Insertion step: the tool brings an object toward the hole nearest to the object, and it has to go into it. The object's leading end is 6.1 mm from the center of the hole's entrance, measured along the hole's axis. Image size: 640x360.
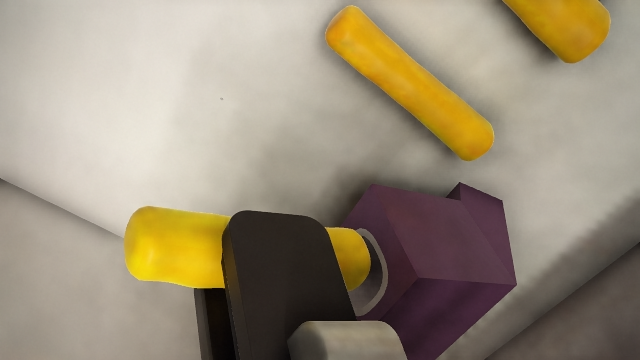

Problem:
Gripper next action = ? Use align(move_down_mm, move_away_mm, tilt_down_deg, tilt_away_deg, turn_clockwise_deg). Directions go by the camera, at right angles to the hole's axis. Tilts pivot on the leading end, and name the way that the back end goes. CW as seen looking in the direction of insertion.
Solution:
align(2.7, 7.4, 0, -1, 0)
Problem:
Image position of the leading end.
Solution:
[357, 260]
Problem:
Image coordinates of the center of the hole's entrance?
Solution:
[358, 271]
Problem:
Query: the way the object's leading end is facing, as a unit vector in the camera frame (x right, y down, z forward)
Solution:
[0.85, 0.15, 0.51]
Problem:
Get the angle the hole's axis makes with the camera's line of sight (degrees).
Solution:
53°
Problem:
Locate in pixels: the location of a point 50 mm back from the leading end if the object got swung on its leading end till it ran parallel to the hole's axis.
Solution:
[142, 240]
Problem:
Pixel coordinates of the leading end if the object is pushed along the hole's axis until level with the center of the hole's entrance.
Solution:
[377, 262]
